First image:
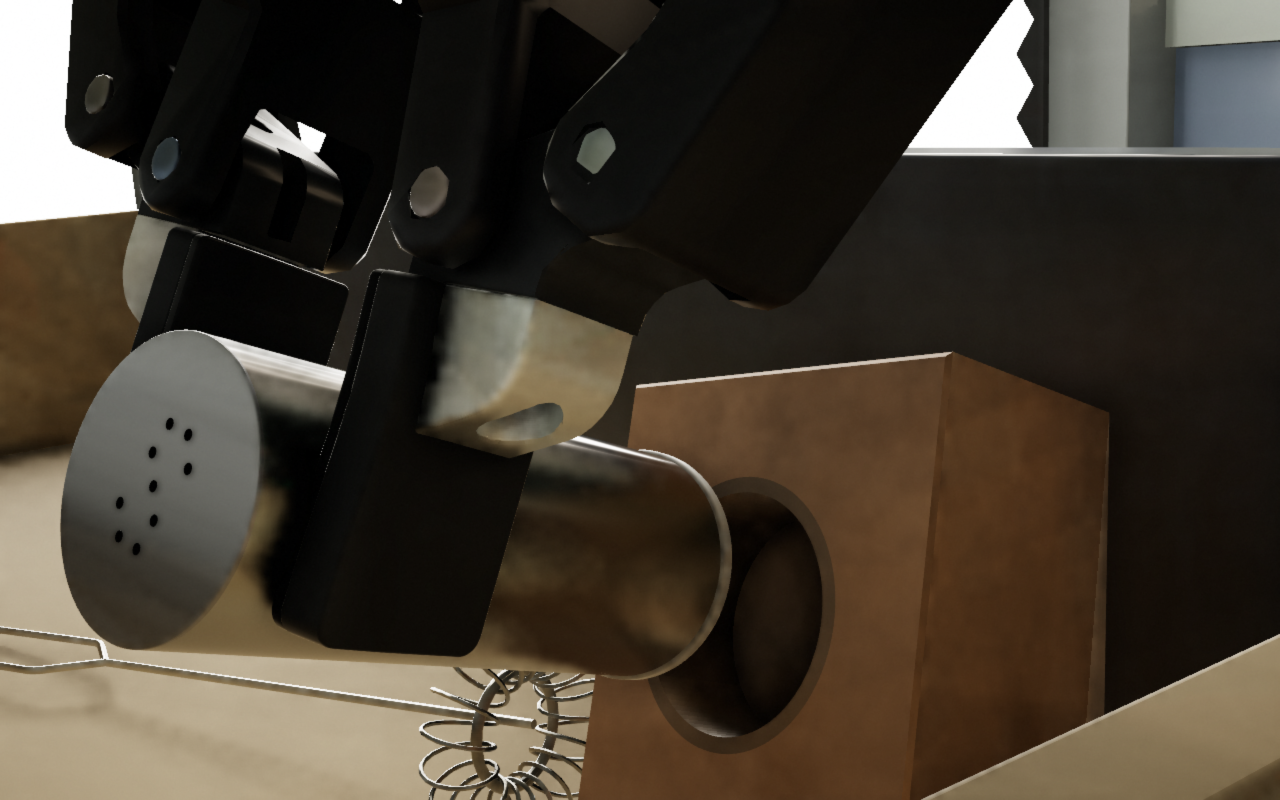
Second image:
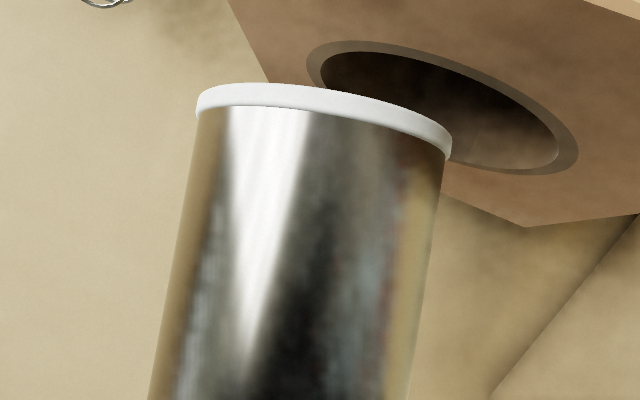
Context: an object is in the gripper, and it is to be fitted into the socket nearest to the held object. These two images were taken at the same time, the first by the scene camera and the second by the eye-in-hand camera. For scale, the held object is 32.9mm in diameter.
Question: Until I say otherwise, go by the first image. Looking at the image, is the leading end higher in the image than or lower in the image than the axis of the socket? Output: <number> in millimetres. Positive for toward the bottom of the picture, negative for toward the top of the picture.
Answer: -4.2
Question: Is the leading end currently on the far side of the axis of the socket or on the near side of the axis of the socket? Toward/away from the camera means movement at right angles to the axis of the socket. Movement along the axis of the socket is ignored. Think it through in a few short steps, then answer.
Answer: The first image: leading end at (636, 564), socket at (731, 612)
The second image: leading end at (324, 125), socket at (430, 118)
Let g be the gap along the axis, d the offset away from the first image's camera, and s the offset downward in the first image
s ≈ -4.2 mm
In the first image it looks 14.5 mm out along the axis: 0.73 g + 0.68 d + 0.01 s = 14.5
In the second image it looks -12.4 mm across the axis (right is positive): -0.99 d - 0.12 s = -12.4
Solving: g = 7.8 mm, d = 13.0 mm
So: far side
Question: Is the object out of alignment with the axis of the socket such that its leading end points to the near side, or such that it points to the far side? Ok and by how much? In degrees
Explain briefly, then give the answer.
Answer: Leading end at (636, 564)
50 mm back along its center line: (379, 519)
If it were straight, that would be at (321, 502)
The difference has a component of 48.4 px to the near side
At about 3.92 px/mm, that's 48.4 / 3.92 = 12.3 mm
Its tail end leans asin(12.3 / 50) = 14° that way, so its leading end points to the far side
So: 14° to the far side
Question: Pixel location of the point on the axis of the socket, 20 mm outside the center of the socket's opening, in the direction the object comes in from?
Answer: (620, 592)
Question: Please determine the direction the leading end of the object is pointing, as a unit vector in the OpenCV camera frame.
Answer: [0.59, 0.20, 0.78]
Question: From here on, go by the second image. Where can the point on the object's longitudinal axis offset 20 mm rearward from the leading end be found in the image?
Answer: (299, 275)
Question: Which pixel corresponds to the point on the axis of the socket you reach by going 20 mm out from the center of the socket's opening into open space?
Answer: (374, 248)
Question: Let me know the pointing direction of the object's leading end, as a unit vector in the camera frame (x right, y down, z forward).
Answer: [0.16, -0.98, 0.06]
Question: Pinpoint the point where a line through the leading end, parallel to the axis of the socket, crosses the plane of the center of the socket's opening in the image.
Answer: (348, 72)
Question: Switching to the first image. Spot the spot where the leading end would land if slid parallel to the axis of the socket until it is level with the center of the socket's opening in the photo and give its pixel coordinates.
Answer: (677, 572)
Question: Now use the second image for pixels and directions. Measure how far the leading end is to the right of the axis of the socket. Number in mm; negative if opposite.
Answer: -12.9
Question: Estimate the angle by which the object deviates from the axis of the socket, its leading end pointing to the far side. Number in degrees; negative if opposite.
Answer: -1
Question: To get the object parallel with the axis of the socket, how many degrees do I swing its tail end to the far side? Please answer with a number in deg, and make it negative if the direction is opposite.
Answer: -1
